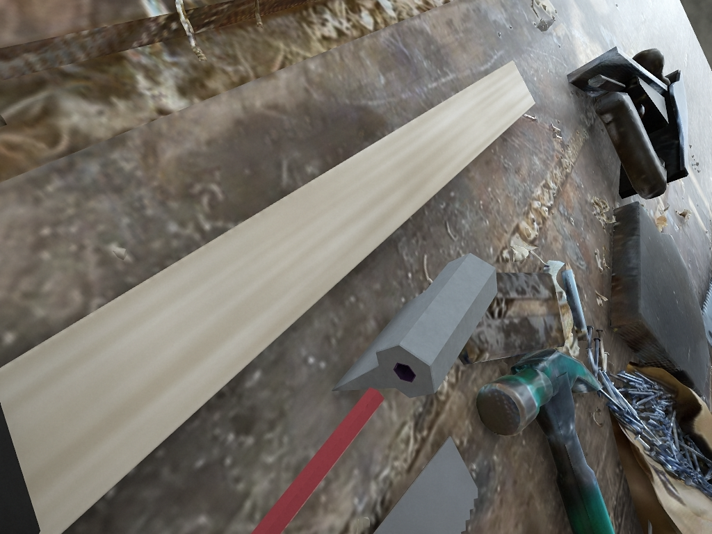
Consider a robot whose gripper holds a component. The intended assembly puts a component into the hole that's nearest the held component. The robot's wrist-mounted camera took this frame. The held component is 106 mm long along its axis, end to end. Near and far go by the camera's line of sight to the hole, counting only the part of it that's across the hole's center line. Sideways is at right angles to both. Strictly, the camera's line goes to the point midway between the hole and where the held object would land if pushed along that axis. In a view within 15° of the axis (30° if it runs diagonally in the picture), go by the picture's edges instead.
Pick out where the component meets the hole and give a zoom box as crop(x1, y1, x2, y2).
crop(310, 350, 460, 500)
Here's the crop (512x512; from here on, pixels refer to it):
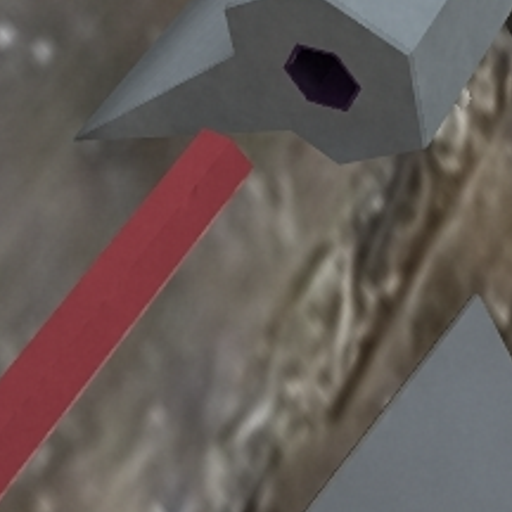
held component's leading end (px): [224, 154]
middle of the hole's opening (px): [321, 77]
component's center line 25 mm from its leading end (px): [38, 390]
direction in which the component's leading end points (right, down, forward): [0.59, -0.55, 0.59]
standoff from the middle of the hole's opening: 11 mm
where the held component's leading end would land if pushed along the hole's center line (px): [289, 67]
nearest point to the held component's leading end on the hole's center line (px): [258, 166]

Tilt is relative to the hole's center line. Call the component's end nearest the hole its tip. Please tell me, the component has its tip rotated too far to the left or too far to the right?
Too far to the right.

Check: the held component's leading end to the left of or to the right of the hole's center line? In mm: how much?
left, 3 mm

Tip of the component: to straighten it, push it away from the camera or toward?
Away

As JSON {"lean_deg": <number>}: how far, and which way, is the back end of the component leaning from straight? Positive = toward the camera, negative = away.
{"lean_deg": -7}

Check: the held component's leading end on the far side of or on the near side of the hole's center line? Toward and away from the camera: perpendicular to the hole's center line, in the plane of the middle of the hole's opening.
far side
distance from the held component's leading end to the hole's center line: 3 mm
